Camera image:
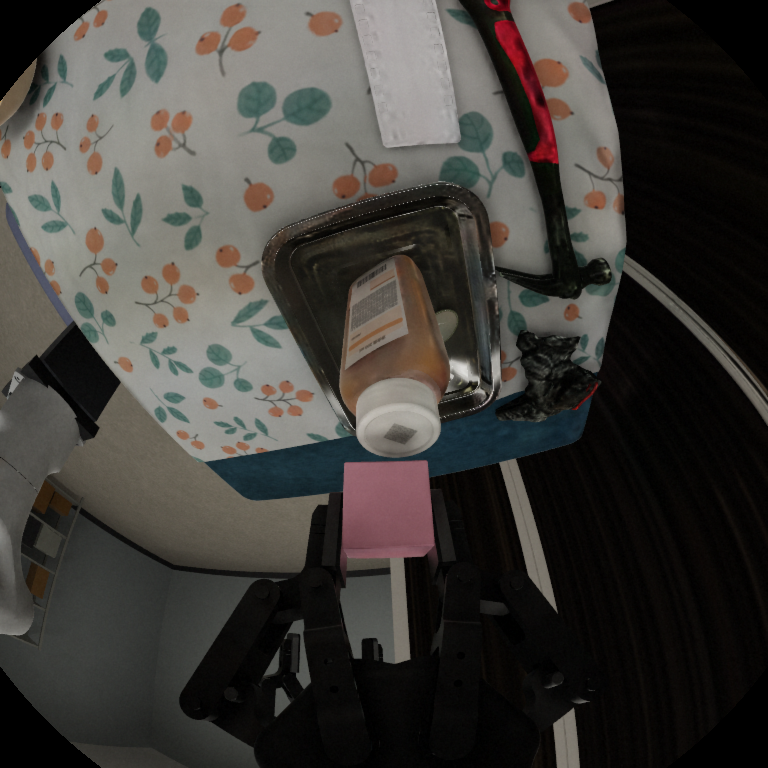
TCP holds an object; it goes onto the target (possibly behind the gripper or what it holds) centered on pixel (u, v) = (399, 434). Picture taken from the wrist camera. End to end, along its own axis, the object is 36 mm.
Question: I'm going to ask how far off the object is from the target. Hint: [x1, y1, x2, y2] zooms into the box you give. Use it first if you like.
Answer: [260, 360, 490, 590]
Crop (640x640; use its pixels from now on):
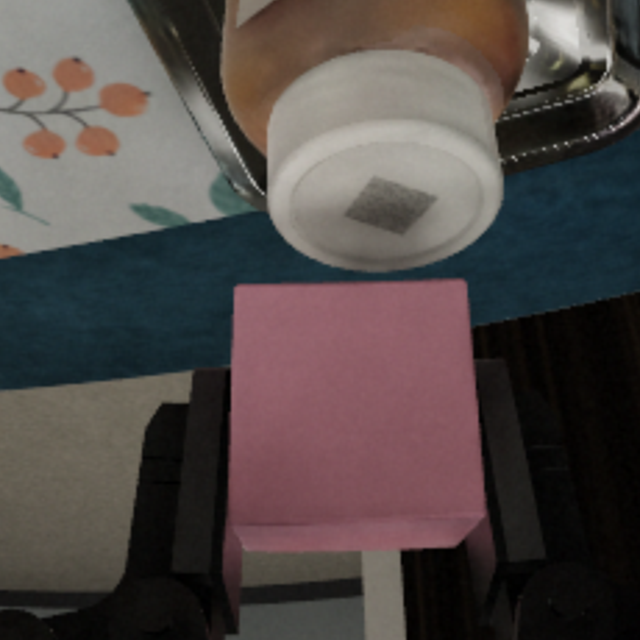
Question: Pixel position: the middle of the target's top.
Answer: (387, 208)
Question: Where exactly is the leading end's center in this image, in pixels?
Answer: (347, 320)
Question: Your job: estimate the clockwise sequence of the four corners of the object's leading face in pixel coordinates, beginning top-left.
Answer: (230, 281), (466, 276), (444, 350), (249, 354)
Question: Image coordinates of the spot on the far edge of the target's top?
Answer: (389, 274)
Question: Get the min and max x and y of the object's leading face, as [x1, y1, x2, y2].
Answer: [230, 276, 466, 354]
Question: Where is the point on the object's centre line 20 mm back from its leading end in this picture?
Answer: (350, 438)
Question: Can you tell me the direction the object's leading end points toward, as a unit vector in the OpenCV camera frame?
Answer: [-0.02, -0.80, 0.61]
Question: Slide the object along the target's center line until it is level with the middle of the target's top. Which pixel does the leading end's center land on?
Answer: (343, 232)
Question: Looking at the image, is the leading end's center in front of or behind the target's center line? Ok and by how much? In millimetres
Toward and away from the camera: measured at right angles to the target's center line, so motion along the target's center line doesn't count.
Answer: 6 mm behind
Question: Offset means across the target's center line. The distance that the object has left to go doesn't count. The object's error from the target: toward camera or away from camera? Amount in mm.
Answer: Away from camera, 6 mm.
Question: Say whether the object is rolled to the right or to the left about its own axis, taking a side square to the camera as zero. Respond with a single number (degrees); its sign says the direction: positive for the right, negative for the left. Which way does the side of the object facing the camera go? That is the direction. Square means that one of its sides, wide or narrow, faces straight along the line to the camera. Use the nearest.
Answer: 1
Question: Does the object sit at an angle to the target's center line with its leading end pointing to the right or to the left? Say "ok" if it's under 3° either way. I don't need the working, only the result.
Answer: ok
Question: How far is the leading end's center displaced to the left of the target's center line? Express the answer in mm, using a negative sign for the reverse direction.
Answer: 8
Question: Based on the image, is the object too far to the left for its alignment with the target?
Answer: Yes
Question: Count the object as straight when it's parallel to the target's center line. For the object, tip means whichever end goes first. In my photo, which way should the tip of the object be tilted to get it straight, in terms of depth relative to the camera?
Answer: Away from the camera
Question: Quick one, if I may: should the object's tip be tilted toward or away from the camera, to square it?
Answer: Away
